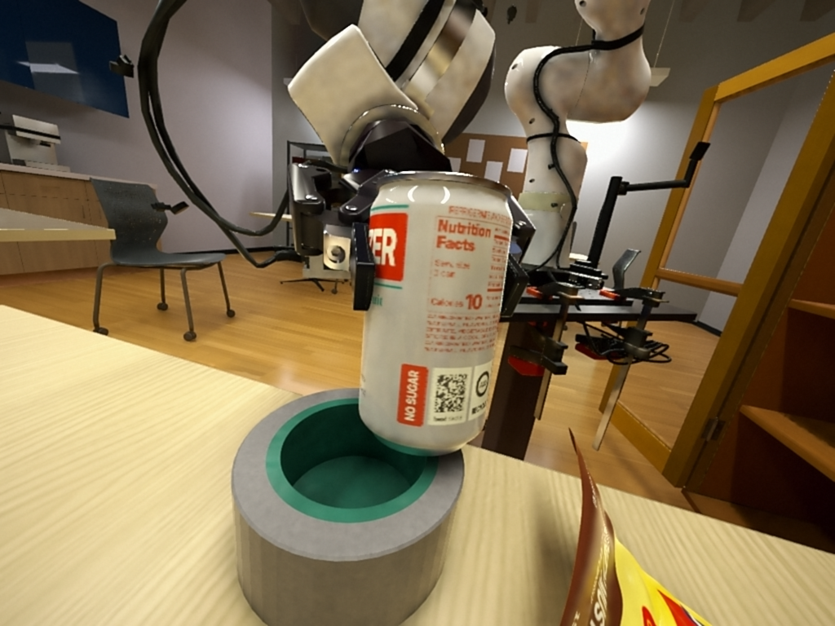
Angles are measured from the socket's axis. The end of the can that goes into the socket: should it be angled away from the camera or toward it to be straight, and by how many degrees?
Away from the camera, 7.4°
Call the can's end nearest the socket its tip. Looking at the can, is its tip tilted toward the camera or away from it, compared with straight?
toward
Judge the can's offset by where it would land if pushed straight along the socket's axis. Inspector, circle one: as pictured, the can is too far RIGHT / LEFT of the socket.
Right
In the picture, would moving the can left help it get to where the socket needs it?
Yes
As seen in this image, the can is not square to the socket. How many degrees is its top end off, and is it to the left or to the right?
2.6 degrees, to the left
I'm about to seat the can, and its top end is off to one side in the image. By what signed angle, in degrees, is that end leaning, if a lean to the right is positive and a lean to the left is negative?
-2.6°
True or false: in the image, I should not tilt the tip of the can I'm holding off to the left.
False
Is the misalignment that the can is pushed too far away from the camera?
Yes
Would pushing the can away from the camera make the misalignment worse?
Yes
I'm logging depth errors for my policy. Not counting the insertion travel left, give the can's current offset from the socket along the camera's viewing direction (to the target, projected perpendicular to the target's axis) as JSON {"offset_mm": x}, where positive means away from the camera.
{"offset_mm": 11.9}
